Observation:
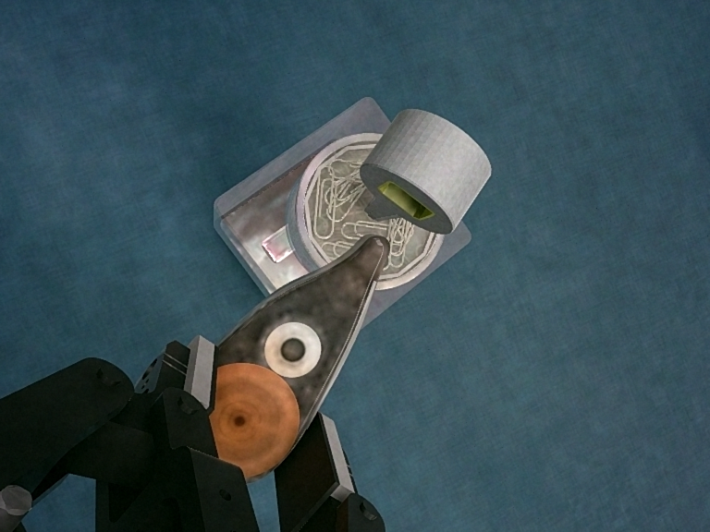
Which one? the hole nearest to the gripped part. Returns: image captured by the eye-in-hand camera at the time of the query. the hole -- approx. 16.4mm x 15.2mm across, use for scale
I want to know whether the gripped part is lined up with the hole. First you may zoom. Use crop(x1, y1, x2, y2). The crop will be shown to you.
crop(270, 160, 550, 440)
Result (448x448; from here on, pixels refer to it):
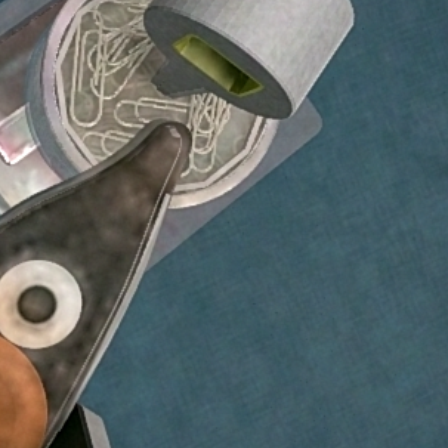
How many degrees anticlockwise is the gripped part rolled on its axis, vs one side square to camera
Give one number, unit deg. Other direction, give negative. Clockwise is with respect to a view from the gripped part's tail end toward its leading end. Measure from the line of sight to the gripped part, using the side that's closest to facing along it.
-13
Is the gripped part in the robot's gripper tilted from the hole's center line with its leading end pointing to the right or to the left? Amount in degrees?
4° right
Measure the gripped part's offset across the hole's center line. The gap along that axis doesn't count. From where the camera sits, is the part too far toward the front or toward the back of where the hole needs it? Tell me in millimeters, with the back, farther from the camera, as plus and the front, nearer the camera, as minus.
-2 mm
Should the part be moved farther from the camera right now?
Yes
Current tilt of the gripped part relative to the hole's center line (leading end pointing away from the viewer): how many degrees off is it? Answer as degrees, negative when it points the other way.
-8
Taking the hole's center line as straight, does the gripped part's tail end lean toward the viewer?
no
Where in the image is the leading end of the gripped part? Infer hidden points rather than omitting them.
(180, 123)
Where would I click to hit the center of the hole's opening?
(216, 66)
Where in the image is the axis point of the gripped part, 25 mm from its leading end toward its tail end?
(99, 225)
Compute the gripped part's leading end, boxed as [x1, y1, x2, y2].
[164, 112, 197, 134]
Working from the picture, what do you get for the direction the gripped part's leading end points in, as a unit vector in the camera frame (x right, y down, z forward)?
[0.62, -0.78, 0.03]
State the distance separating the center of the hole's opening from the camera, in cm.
18.8 cm
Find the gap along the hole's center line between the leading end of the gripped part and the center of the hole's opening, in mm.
14
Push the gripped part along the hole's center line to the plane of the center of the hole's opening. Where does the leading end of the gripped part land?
(220, 65)
